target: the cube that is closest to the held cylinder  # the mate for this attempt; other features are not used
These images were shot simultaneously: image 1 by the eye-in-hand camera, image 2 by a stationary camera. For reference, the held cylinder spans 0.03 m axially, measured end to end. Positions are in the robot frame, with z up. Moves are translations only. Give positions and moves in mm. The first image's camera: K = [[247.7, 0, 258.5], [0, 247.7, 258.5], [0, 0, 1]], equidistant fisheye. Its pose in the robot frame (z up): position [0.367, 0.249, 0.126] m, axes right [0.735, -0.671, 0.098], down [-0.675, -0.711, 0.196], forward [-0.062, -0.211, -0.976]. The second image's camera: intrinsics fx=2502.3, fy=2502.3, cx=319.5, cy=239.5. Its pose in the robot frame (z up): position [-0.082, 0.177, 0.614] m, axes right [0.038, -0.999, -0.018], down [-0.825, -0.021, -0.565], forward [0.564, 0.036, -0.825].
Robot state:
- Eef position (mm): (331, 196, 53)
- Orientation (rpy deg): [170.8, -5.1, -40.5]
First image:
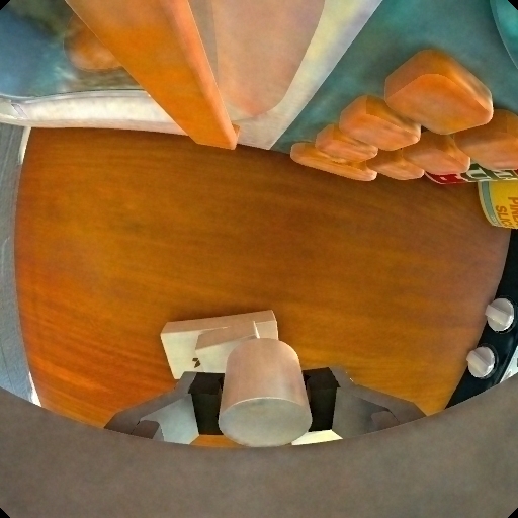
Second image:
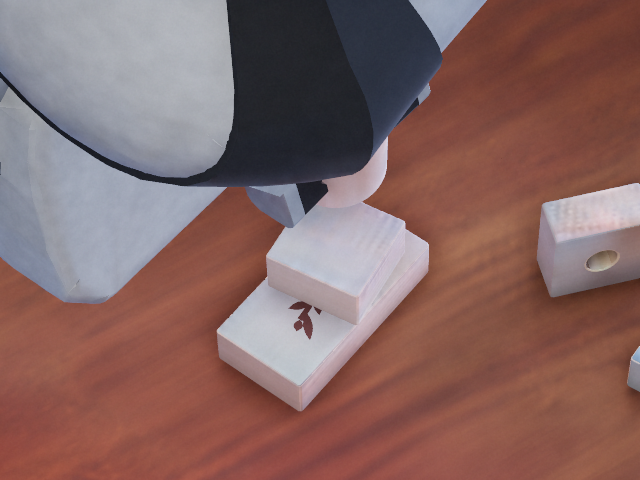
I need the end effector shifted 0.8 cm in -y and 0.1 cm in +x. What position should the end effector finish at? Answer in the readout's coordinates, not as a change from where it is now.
(332, 188, 53)
